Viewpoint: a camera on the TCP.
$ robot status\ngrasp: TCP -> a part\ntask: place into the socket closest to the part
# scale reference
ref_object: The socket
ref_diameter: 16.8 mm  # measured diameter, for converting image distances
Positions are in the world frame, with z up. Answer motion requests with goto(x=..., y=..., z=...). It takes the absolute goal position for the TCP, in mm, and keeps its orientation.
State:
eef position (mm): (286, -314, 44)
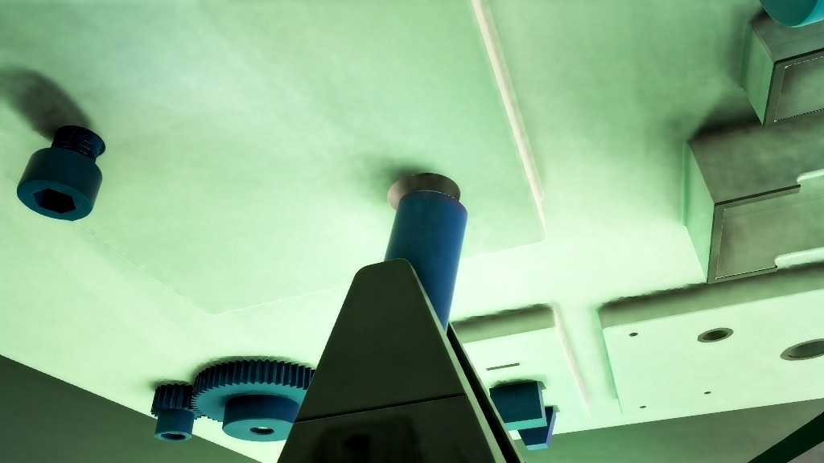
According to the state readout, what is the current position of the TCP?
(286, -314, 44)
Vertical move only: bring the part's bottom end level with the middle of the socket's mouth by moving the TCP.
goto(x=286, y=-314, z=39)
